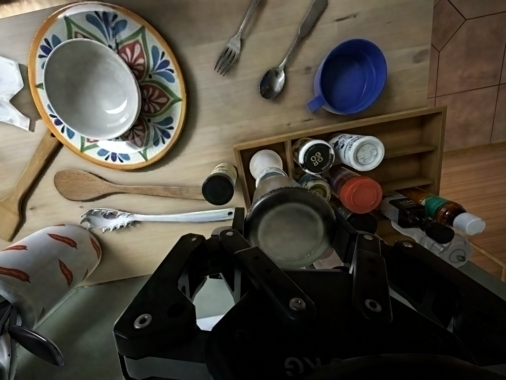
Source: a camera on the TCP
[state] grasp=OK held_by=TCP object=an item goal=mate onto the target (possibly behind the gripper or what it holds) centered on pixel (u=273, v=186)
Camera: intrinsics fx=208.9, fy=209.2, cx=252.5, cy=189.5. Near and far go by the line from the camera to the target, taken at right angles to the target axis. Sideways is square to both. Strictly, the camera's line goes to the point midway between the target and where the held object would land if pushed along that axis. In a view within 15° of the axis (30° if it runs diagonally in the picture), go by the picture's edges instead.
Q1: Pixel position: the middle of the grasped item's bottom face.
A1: (278, 199)
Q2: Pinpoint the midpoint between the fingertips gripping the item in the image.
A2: (283, 216)
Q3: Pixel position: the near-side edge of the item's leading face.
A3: (269, 176)
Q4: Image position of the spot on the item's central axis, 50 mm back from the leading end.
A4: (287, 224)
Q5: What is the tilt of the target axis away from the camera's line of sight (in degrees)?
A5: 18°
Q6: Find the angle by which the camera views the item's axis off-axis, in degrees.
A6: 23°
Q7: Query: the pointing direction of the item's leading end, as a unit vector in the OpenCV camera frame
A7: [-0.02, -0.32, 0.95]
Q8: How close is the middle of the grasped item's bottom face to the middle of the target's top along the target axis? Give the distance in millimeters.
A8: Can't tell exactly at this size: about 73 to 102 mm. A closer look would settle it.
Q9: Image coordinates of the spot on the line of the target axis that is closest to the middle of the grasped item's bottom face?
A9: (281, 209)
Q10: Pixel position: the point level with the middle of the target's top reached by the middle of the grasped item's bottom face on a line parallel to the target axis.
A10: (270, 178)
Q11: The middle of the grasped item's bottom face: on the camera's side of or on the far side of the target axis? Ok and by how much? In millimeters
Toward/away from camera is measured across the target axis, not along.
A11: camera's side, 11.9 mm
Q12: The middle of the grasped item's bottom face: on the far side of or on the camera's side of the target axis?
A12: camera's side
